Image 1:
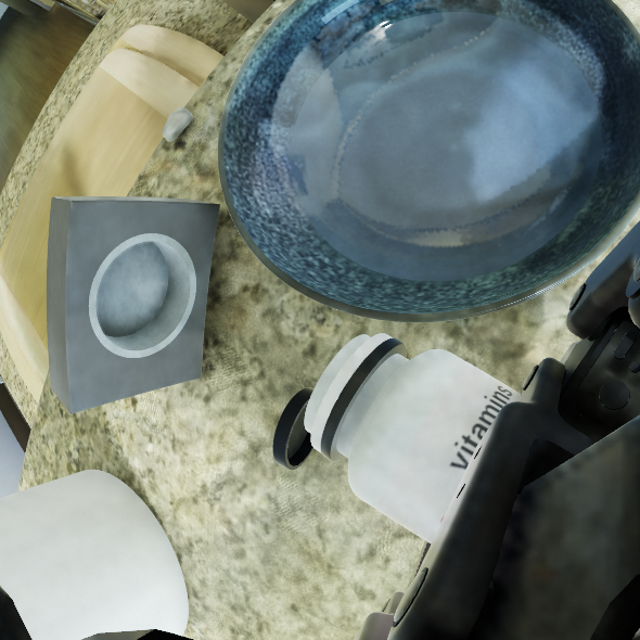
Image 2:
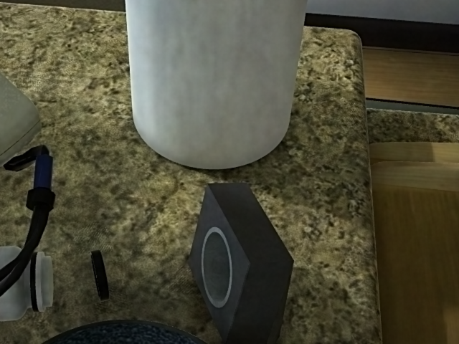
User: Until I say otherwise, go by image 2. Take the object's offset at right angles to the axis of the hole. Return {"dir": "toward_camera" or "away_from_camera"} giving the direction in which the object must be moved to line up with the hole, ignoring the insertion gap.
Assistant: {"dir": "away_from_camera"}
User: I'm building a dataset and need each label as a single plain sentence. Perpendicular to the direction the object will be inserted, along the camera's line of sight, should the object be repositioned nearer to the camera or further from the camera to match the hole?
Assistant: It should be repositioned further from the camera.
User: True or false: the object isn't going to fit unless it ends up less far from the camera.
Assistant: False
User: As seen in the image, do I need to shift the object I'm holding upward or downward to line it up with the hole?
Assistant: upward
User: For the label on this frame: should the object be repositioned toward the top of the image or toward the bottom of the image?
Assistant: Top
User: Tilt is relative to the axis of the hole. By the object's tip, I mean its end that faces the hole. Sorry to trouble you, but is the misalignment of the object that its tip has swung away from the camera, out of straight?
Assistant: No
